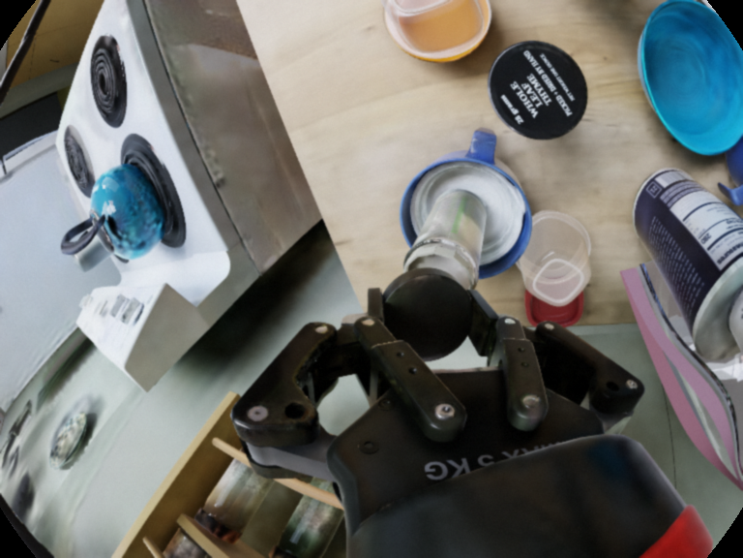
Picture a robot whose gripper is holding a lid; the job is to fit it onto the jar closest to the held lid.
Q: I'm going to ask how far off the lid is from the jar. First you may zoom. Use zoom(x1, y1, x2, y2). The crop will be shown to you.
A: zoom(330, 190, 520, 380)
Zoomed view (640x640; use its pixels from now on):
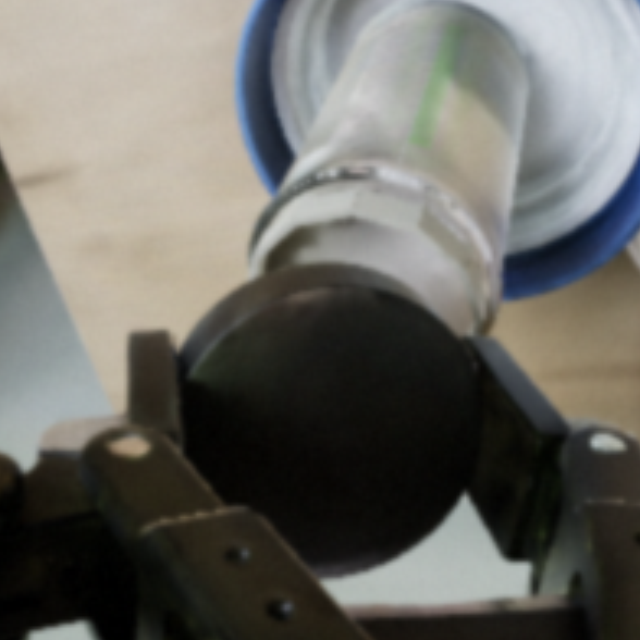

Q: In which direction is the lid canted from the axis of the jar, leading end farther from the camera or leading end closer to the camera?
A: Farther

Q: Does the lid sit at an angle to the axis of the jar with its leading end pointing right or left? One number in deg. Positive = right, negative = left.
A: -19

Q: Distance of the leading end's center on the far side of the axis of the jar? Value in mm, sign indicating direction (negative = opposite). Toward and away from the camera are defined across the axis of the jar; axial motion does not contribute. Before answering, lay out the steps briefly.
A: Leading end at [317, 411], jar at [360, 314]
Gap along the axis ≈ 25.1 mm
Pushed straight on, it lands at [350, 317]
Its miss has a component of 5.9 px farther from the camera
Scale that way ≈ 4.31 px/mm
Offset = 5.9 / 4.31 = 1.4 mm
=> 1.4

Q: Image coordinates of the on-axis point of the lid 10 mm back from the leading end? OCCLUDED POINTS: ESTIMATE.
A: [329, 438]

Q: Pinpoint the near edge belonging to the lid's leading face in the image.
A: [344, 262]

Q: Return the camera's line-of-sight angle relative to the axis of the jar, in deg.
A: 39°

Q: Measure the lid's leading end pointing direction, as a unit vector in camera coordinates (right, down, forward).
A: [-0.03, -0.31, 0.95]
